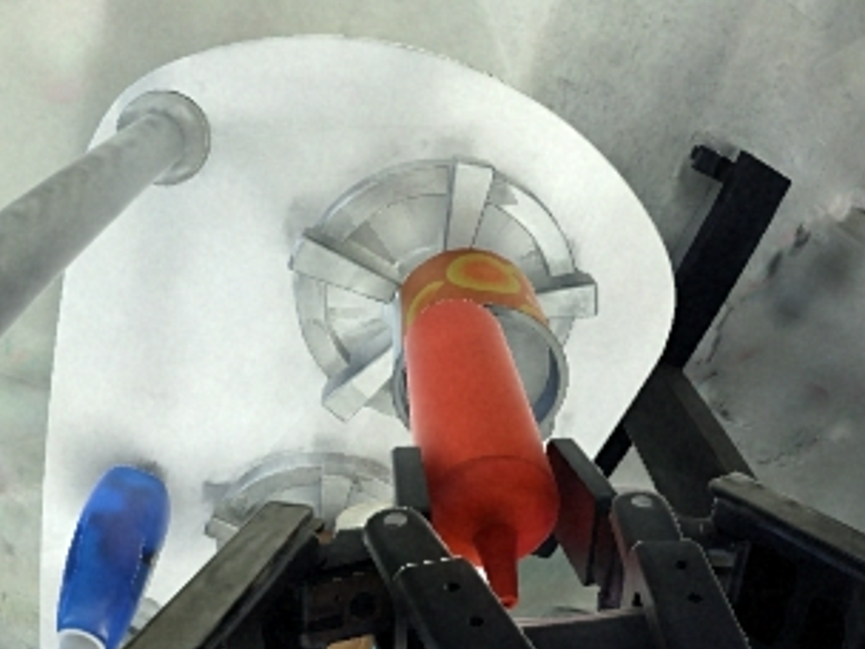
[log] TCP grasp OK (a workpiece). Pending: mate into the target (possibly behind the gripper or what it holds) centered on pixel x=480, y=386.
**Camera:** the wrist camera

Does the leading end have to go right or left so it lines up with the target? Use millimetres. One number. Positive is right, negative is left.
6
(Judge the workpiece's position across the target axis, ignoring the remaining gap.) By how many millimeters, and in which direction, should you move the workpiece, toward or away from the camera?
23 mm away from the camera
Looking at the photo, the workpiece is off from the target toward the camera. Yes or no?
Yes
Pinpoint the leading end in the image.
(453,342)
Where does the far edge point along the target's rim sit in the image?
(494,448)
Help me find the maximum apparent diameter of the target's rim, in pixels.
158
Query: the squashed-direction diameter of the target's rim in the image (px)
133
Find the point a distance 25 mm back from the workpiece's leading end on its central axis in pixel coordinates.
(462,381)
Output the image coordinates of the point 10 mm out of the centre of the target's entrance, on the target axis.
(484,401)
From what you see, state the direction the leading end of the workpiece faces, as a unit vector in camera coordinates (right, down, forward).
[0.04, -0.56, 0.83]
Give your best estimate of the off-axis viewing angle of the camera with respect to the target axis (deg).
34
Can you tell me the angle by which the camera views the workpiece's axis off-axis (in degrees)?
30
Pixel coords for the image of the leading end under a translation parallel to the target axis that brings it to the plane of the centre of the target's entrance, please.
(452,337)
